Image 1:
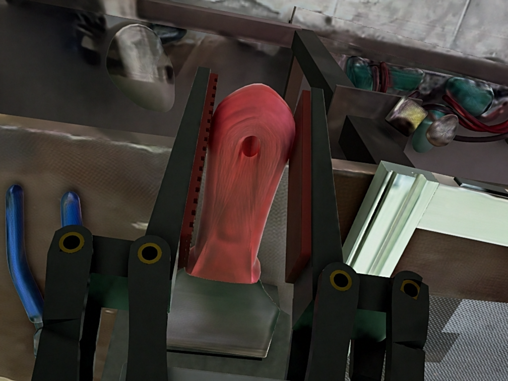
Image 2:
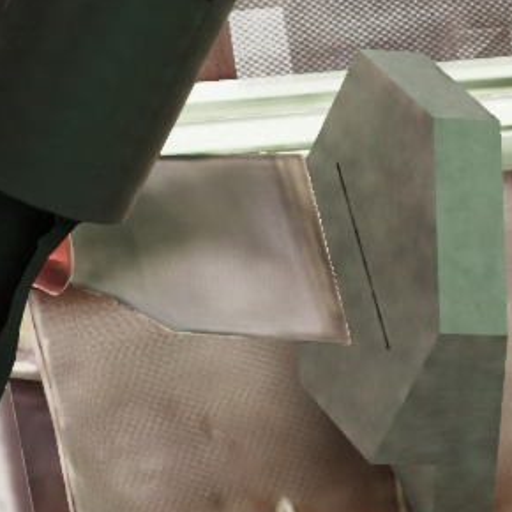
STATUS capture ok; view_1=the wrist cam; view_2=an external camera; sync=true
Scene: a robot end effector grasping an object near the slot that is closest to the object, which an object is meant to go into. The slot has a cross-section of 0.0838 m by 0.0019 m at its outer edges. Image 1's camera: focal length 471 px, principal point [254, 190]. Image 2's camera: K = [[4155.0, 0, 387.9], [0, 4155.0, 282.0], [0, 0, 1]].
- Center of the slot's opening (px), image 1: [202, 353]
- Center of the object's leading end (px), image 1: [204, 349]
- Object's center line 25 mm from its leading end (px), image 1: [207, 332]
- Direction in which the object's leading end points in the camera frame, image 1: [-0.17, 0.67, 0.72]
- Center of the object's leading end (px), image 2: [327, 247]
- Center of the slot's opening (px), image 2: [362, 254]
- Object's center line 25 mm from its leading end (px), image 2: [259, 245]
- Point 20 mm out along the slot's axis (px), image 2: [309, 252]
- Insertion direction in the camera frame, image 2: [0.92, 0.03, 0.39]
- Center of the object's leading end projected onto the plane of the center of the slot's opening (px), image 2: [365, 249]
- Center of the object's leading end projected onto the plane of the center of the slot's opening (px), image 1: [202, 358]
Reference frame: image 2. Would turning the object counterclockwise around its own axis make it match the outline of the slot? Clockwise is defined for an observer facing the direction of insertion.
Yes
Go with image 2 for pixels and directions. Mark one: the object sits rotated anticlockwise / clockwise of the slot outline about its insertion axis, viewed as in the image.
clockwise
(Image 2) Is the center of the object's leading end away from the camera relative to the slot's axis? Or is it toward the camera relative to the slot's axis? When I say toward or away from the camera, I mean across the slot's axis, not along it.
Toward
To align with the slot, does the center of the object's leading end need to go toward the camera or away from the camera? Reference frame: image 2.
Away
